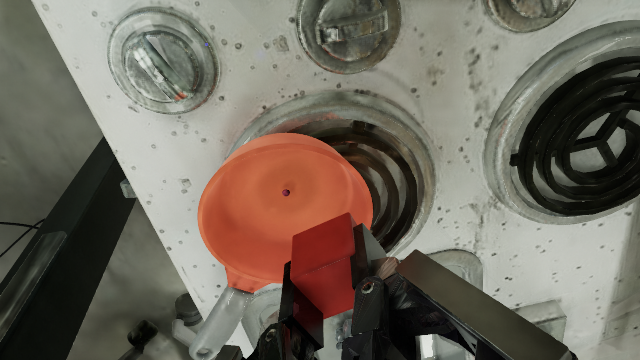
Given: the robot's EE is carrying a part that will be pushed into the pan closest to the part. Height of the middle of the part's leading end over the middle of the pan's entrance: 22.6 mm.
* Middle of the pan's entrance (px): (286, 221)
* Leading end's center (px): (333, 244)
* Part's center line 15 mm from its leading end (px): (335, 266)
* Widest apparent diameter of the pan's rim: 165 px
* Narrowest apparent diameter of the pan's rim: 131 px
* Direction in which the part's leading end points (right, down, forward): [-0.02, -0.52, 0.85]
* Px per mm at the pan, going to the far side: 1.5
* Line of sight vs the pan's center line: 38 degrees
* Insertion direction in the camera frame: [-0.11, -0.53, 0.84]
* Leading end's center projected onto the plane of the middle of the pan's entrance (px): (328, 216)
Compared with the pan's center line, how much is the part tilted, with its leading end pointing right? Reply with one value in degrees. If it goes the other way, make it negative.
5
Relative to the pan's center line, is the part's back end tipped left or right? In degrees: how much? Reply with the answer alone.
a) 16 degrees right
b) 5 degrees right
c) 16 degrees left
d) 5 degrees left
d
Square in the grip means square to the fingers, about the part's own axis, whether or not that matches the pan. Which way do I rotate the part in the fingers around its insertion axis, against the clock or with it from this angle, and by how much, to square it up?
Against the clock, 7°
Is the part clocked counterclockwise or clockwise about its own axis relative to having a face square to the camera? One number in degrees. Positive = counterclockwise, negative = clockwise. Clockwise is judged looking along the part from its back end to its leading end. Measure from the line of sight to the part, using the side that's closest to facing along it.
23
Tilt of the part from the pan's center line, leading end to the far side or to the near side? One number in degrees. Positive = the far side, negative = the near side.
1
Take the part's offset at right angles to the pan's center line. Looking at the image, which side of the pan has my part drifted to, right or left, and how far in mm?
Right, 21.6 mm
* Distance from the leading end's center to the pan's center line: 21.6 mm
